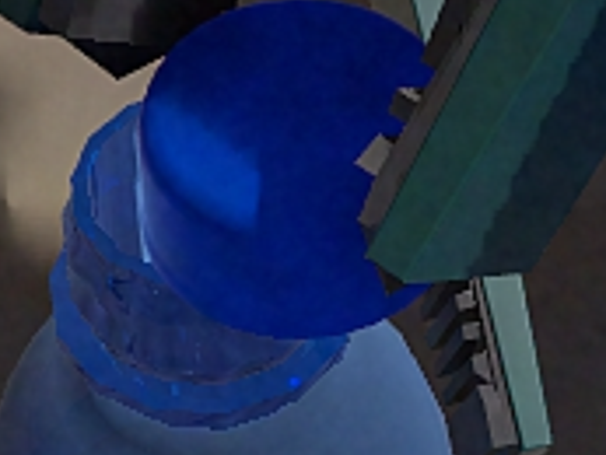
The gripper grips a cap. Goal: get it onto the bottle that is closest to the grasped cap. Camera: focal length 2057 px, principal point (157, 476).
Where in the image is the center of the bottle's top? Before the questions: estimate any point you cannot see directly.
(198, 183)

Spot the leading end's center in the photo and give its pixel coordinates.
(299, 210)

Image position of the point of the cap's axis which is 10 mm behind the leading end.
(299, 137)

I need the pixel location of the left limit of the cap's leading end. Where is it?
(140, 216)

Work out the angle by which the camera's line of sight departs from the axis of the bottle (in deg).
40

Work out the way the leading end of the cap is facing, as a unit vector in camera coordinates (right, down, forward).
[0.06, 0.53, 0.84]

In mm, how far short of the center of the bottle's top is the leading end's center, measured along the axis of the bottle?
2 mm

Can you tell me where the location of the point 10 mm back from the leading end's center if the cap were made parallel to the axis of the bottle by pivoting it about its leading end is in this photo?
(299, 137)

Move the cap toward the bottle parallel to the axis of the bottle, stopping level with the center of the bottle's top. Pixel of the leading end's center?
(299, 223)

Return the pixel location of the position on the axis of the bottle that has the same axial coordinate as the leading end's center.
(197, 170)

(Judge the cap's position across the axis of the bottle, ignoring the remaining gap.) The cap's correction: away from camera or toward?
Away from the camera.

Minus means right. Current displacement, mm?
-9 mm

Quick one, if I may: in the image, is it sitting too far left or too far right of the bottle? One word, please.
right
